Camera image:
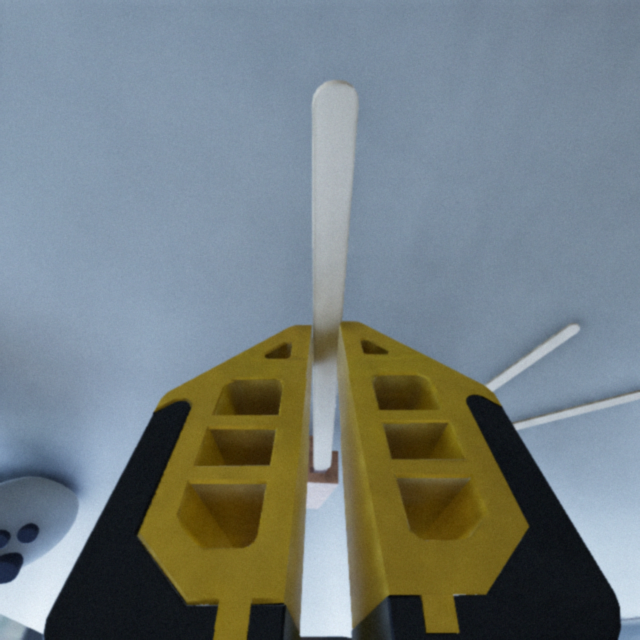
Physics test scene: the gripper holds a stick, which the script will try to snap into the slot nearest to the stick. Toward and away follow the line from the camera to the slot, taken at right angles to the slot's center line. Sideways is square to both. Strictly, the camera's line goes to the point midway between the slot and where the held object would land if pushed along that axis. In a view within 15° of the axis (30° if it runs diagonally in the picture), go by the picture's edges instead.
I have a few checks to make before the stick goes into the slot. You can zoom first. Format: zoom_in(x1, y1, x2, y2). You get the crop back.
zoom_in(280, 420, 380, 520)
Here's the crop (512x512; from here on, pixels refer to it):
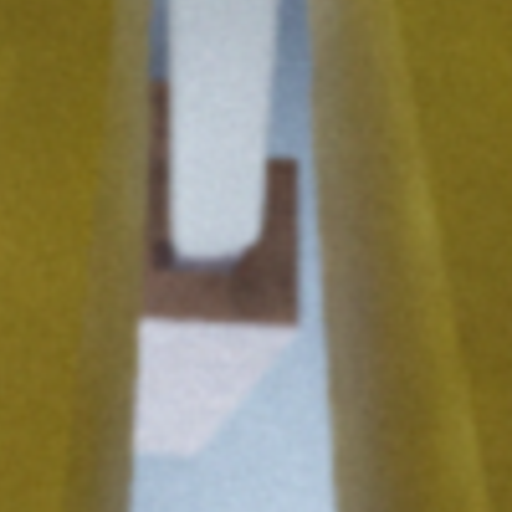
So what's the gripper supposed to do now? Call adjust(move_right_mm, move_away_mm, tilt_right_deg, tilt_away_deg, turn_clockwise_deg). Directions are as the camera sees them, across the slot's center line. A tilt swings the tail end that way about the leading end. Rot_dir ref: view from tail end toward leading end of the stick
adjust(-0.4, 0.1, 10, -1, 9)
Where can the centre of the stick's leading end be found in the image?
(215, 247)
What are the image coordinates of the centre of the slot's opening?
(203, 257)
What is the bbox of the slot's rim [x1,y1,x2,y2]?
[154, 239, 252, 275]
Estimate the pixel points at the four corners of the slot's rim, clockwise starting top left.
(155, 239), (252, 244), (252, 275), (154, 269)
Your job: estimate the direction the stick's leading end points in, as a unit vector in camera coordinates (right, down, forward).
[-0.01, 0.63, 0.78]
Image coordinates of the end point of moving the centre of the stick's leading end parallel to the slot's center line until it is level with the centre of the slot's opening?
(207, 261)
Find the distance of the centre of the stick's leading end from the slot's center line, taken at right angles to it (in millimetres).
0 mm
